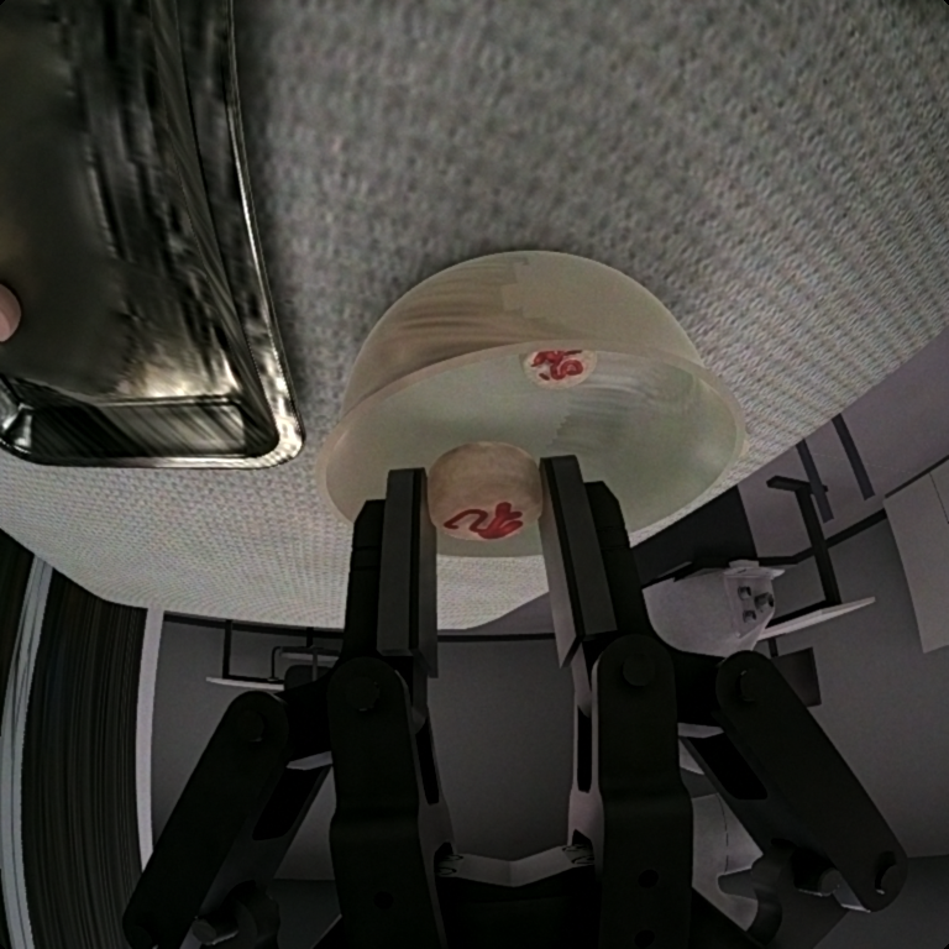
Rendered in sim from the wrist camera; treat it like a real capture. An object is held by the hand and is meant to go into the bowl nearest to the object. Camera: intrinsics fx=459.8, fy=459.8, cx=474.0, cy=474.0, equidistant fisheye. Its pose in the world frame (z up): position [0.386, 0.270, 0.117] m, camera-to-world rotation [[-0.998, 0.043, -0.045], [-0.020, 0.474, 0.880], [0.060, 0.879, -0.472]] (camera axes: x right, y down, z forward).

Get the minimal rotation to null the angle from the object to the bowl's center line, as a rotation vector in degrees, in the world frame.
[-7, 0, 0]

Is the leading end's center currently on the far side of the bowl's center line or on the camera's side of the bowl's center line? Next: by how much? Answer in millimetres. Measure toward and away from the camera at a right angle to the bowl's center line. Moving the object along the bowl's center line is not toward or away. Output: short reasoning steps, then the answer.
Leading end at [483, 473], bowl at [536, 493]
Gap along the axis ≈ 7.7 mm
Pushed straight in, it lands at [480, 443]
Its miss has a component of 55.1 px towards the camera
Scale that way ≈ 1.86 px/mm
Offset = 55.1 / 1.86 = 29.6 mm
=> Camera's side, 29.6 mm

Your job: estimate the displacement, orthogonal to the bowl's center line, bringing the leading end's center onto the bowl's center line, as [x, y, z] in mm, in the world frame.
[-16.5, 27.5, 0.0]

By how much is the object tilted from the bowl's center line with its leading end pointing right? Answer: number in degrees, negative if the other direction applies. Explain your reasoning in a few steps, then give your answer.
Leading end at [483, 473]
10 mm back along its center line: [486, 512]
If it were straight, that would be at [486, 515]
The difference has a component of 0.5 px right
At about 4.82 px/mm, that's 0.5 / 4.82 = 0.1 mm
Its back end leans asin(0.1 / 10) = 1° that way, so its leading end points left
=> -1

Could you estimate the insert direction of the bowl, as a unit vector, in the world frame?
[0.00, 0.00, -1.00]

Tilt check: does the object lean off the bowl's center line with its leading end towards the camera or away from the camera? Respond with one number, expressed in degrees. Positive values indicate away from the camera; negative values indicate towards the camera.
7

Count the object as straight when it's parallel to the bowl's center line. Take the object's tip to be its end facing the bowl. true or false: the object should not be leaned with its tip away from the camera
true

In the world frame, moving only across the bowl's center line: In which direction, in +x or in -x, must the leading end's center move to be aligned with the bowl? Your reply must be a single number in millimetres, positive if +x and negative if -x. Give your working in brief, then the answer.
Move right ≈ 12.4 mm, along [-0.99, -0.14, 0.00]
Move away from the camera ≈ 29.5 mm, along [-0.14, 0.99, 0.00]
x: 12.4 × -0.99 + 29.5 × -0.14 = -16.4 mm
=> -16.4
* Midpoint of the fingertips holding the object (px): [486, 514]
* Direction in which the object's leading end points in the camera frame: [-0.05, -0.81, 0.58]
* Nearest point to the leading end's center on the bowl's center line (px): [539, 518]
